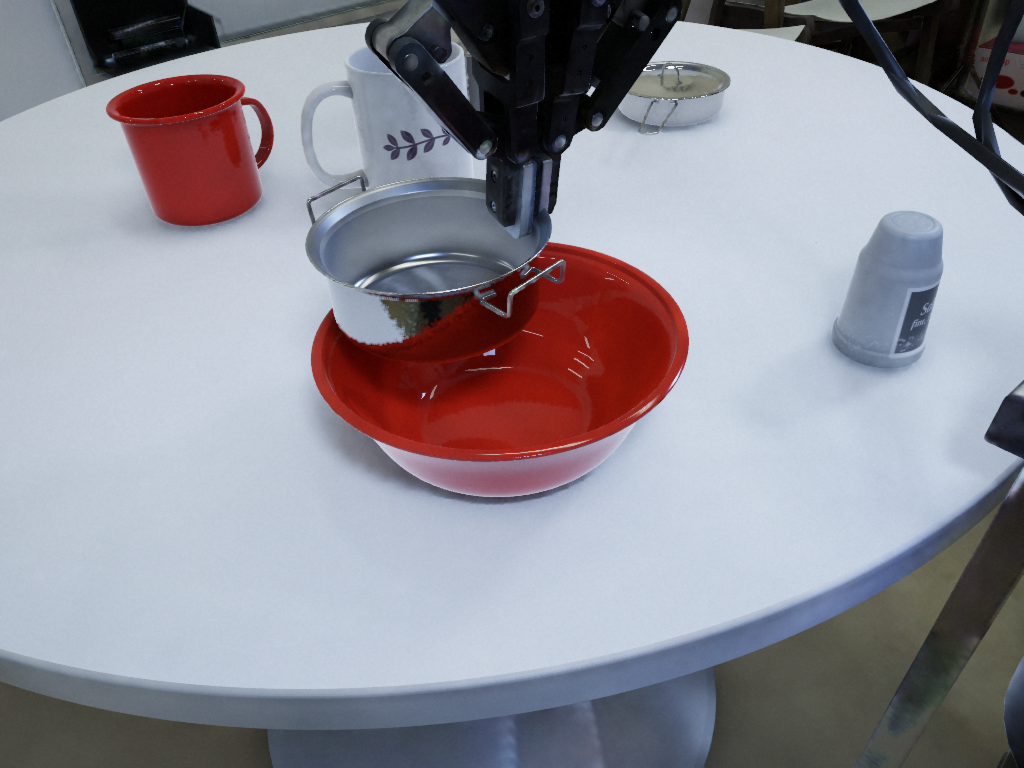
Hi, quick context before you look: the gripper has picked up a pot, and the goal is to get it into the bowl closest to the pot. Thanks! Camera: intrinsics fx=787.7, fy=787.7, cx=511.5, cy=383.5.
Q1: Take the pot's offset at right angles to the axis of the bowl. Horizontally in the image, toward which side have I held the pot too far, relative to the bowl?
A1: The left.

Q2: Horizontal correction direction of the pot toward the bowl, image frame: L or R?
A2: R

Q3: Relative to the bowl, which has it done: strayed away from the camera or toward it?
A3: away
